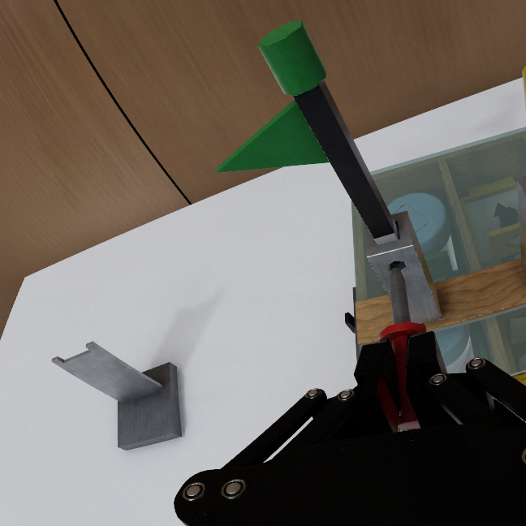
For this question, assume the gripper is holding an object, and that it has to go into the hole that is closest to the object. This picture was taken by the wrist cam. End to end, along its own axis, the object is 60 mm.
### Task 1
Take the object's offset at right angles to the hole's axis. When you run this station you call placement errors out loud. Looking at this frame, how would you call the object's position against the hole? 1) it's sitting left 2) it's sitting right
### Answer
1
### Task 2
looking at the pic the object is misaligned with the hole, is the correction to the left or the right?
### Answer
to the right
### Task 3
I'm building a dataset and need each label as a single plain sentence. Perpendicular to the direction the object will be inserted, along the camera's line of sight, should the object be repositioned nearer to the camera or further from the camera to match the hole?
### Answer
It should be repositioned further from the camera.
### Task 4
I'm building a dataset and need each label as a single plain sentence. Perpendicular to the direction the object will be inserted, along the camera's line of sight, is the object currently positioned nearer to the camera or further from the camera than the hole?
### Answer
It is positioned nearer to the camera.
